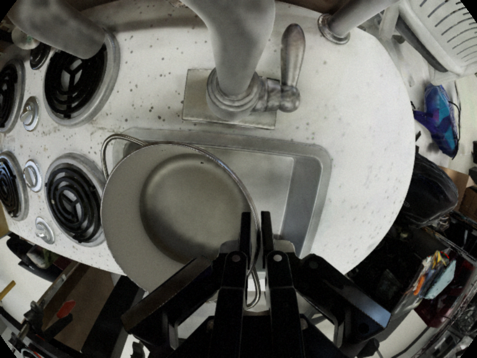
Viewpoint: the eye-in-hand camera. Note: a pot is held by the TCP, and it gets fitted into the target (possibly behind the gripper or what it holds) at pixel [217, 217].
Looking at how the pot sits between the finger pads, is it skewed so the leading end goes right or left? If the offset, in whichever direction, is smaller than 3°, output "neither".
neither
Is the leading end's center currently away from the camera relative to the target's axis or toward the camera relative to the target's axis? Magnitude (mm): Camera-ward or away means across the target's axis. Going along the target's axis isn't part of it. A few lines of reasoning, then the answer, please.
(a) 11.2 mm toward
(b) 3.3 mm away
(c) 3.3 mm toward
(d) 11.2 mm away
Leading end at (192, 212), target at (217, 217)
Gap along the axis ≈ 23.6 mm
Pushed straight in, it lands at (195, 203)
Its miss has a component of 9.1 px toward the camera
Scale that way ≈ 0.81 px/mm
Offset = 9.1 / 0.81 = 11.2 mm
Final answer: a
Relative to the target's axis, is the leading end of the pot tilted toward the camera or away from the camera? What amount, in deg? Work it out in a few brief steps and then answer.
Leading end at (192, 212)
50 mm back along its center line: (172, 229)
If it were straight, that would be at (183, 239)
The difference has a component of 6.6 px toward the camera
At about 1.09 px/mm, that's 6.6 / 1.09 = 6.1 mm
Its tail end leans asin(6.1 / 50) = 7° that way, so its leading end points away from the camera
Final answer: away, 7°
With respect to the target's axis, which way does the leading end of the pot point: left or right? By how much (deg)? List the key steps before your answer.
Leading end at (192, 212)
50 mm back along its center line: (172, 229)
If it were straight, that would be at (183, 239)
The difference has a component of 12.0 px left
At about 1.3 px/mm, that's 12.0 / 1.3 = 9.2 mm
Its tail end leans asin(9.2 / 50) = 11° that way, so its leading end points right
Final answer: right, 11°
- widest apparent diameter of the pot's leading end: 103 px
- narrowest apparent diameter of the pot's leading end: 94 px
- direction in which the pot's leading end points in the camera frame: [0.08, -0.10, 0.99]
